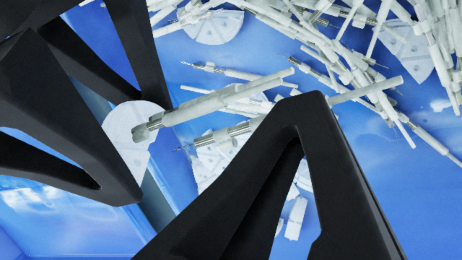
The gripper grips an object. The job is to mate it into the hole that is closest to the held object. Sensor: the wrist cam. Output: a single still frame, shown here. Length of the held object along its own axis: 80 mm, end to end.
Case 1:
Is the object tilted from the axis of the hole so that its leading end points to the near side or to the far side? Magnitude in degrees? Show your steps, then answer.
Leading end at (172, 150)
50 mm back along its center line: (301, 111)
If it were straight, that would be at (297, 113)
The difference has a component of 4.3 px to the far side
At about 1.32 px/mm, that's 4.3 / 1.32 = 3.3 mm
Its tail end leans asin(3.3 / 50) = 4° that way, so its leading end points to the near side
So: 4° to the near side
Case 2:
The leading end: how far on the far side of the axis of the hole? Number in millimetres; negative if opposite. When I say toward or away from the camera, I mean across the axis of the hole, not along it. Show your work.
Leading end at (172, 150), hole at (137, 162)
Gap along the axis ≈ 16.3 mm
Pushed straight in, it lands at (139, 160)
Its miss has a component of 3.0 px to the far side
Scale that way ≈ 1.91 px/mm
Offset = 3.0 / 1.91 = 1.6 mm
So: 1.6
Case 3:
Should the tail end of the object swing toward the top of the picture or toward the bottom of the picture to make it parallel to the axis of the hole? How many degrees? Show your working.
Leading end at (172, 150)
50 mm back along its center line: (301, 111)
If it were straight, that would be at (297, 113)
The difference has a component of 1.8 px toward the top of the picture
At about 3.33 px/mm, that's 1.8 / 3.33 = 0.5 mm
Its tail end leans asin(0.5 / 50) = 1° that way, so its leading end points toward the bottom of the picture
So: 1° down
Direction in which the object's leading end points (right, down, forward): [-0.84, 0.26, 0.47]
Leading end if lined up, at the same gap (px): (169, 152)
